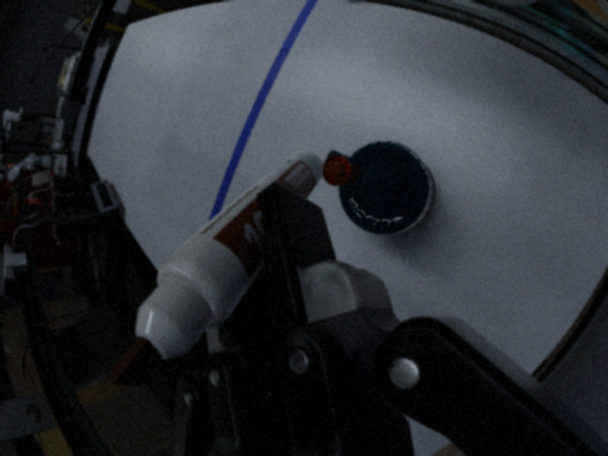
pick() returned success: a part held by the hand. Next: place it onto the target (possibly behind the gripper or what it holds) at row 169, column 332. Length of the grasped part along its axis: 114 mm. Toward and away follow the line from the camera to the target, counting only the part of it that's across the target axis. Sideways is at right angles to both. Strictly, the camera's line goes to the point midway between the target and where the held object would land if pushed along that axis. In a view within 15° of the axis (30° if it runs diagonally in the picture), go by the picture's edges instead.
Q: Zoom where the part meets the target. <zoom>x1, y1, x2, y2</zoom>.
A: <zoom>250, 100, 370, 220</zoom>
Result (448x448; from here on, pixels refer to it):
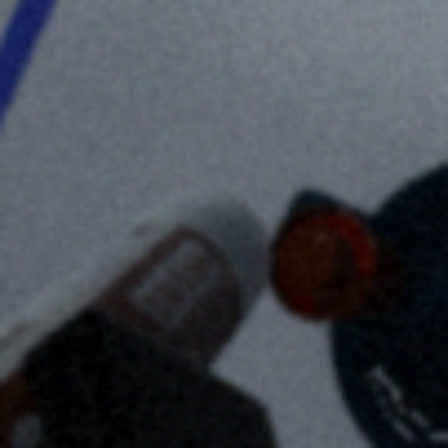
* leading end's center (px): (204, 255)
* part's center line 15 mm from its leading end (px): (171, 290)
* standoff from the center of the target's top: 27.0 mm
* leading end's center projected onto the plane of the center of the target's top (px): (292, 278)
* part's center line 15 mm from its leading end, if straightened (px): (139, 240)
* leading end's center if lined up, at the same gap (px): (218, 232)

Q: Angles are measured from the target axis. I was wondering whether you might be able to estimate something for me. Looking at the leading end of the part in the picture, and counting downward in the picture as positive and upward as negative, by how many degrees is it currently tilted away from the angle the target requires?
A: -18°

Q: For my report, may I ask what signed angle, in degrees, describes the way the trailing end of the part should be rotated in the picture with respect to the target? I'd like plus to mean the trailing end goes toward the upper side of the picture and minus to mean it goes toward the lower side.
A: +18°

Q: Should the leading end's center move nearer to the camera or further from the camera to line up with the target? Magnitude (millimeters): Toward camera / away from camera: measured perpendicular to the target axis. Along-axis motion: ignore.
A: 1.2 mm nearer

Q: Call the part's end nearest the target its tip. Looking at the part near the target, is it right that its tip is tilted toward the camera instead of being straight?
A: No

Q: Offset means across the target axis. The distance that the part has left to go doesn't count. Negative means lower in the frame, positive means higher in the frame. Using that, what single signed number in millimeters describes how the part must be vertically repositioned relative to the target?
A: +3.4 mm
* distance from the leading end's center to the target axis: 3.6 mm
